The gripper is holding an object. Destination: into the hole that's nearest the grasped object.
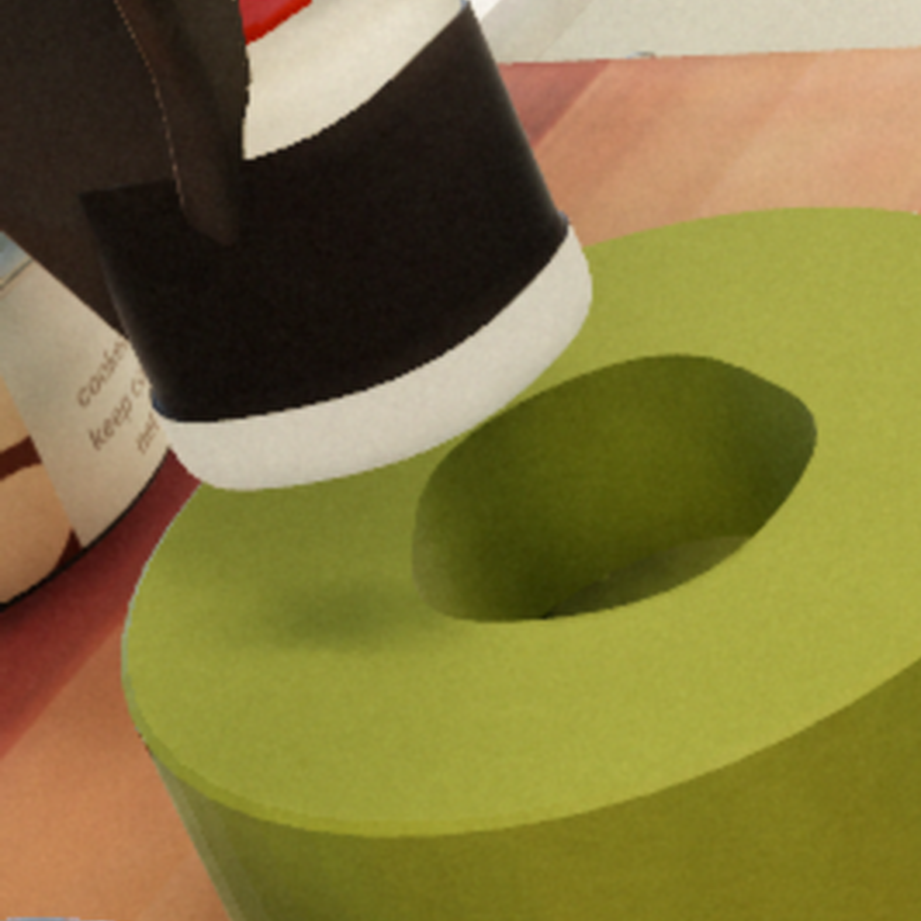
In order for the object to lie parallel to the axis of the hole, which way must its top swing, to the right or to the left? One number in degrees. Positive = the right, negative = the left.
+1
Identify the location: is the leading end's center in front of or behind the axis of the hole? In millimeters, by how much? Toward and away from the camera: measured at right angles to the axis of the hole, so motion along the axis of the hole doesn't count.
6.6 mm in front
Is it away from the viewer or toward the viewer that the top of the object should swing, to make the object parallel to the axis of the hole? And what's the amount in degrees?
5° toward
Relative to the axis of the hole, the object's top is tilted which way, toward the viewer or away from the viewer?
away
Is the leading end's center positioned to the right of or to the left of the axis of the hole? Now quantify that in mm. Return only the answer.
12.3 mm left
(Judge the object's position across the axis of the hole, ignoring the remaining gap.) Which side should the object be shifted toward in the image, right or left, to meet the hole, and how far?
Right, 12.3 mm
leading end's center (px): [396, 373]
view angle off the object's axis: 67°
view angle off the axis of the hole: 59°
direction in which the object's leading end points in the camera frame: [0.30, 0.87, 0.40]
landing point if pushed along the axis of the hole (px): [482, 580]
